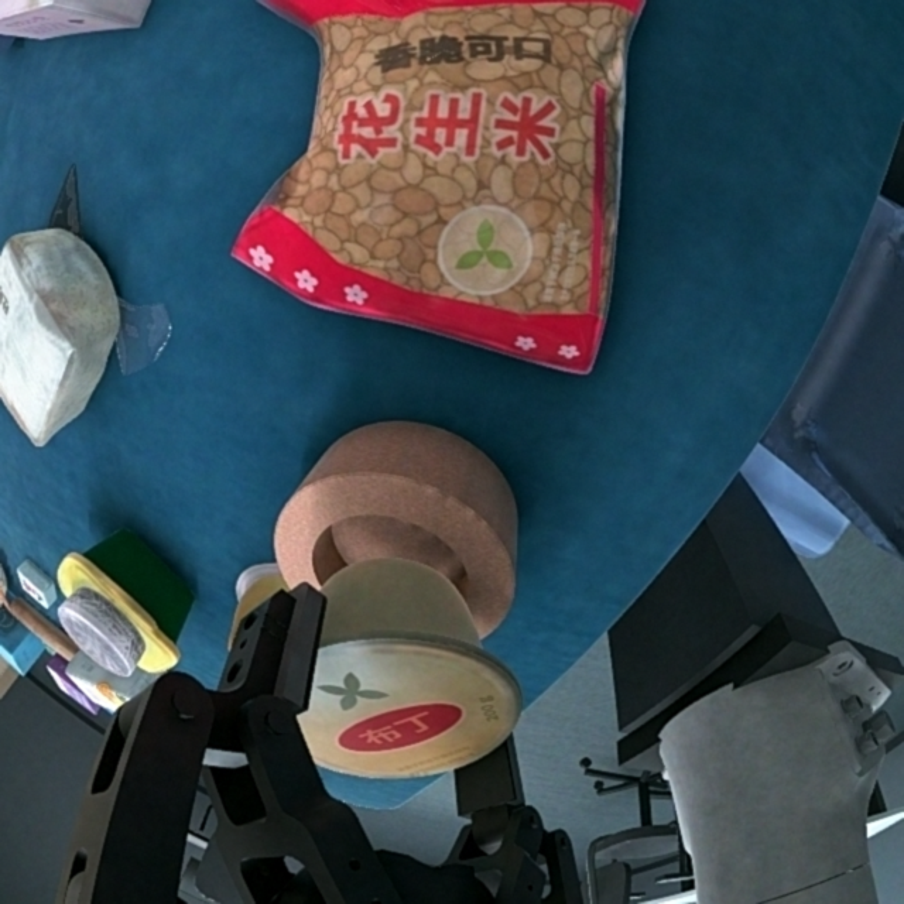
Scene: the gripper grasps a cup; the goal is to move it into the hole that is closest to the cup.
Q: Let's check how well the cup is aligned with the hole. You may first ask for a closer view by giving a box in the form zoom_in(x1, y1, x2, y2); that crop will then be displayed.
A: zoom_in(240, 440, 540, 740)
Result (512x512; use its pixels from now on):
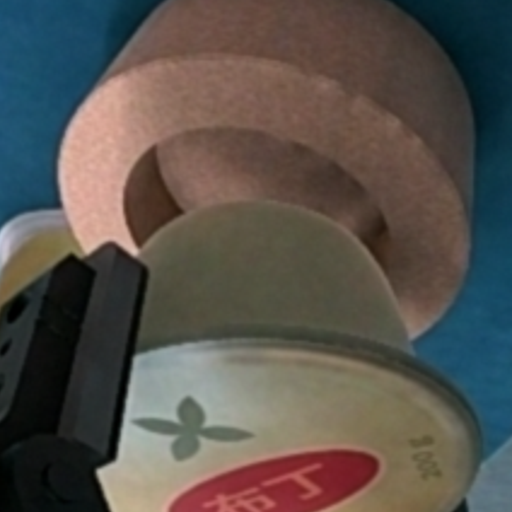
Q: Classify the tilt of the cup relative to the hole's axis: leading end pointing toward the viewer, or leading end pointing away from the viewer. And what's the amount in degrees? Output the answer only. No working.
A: 9 degrees away
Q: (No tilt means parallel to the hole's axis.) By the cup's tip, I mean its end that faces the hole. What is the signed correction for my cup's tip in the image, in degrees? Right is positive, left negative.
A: 12°
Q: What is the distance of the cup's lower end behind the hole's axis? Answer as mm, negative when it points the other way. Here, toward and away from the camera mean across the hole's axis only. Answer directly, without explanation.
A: 2.2
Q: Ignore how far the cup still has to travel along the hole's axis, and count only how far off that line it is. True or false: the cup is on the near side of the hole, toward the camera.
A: False
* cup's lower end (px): (254, 293)
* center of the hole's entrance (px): (253, 238)
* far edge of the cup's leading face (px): (231, 370)
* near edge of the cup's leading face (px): (283, 198)
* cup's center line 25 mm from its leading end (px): (256, 379)
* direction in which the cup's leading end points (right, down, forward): [-0.12, -0.40, 0.91]
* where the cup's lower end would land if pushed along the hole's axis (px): (268, 251)
